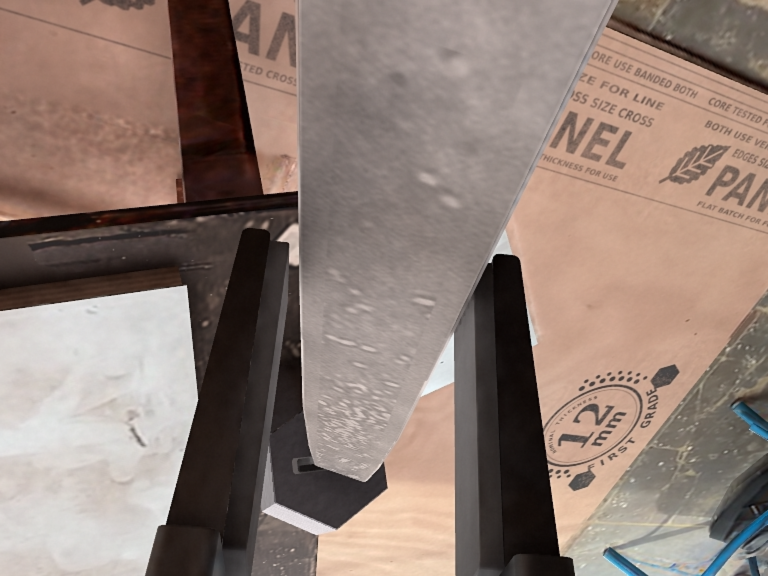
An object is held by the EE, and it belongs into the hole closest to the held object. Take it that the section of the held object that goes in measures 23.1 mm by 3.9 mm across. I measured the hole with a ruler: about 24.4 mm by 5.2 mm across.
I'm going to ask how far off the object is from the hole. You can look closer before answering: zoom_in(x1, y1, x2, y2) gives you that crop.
zoom_in(260, 376, 460, 576)
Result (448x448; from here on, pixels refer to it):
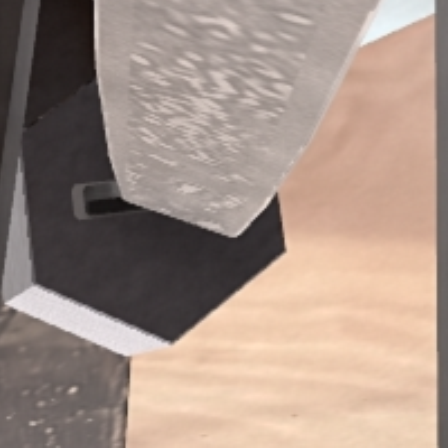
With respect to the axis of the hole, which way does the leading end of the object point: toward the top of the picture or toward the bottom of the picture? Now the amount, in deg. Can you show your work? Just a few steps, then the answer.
Leading end at (181, 209)
50 mm back along its center line: (195, 142)
If it were straight, that would be at (253, 168)
The difference has a component of 24.8 px toward the top of the picture
At about 7.59 px/mm, that's 24.8 / 7.59 = 3.3 mm
Its rear end leans asin(3.3 / 50) = 4° that way, so its leading end points toward the bottom of the picture
Answer: Down, 4°
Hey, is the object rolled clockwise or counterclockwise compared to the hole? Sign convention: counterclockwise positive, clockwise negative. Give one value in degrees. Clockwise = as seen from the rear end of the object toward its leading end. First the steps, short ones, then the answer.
Across its leading end, its midline runs from (122, 189) to (240, 230)
Matched to the hole, that would run from (119, 218) to (243, 201)
So it's rolled about 27° clockwise
Answer: -27
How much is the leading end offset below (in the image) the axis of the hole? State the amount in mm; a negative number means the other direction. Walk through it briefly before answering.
Leading end at (181, 209), hole at (153, 192)
Gap along the axis ≈ 31.8 mm
Pushed straight in, it lands at (146, 230)
Its miss has a component of 37.6 px toward the bottom of the picture
Scale that way ≈ 5.86 px/mm
Offset = 37.6 / 5.86 = 6.4 mm
Answer: 6.4
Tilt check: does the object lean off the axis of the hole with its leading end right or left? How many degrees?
Right, 9°
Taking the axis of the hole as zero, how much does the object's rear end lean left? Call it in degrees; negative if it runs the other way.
9
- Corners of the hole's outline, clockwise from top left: (82, 186), (219, 169), (223, 199), (85, 216)
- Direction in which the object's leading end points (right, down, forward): [-0.08, 0.38, 0.92]
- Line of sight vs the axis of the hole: 12°
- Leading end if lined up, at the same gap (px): (188, 169)
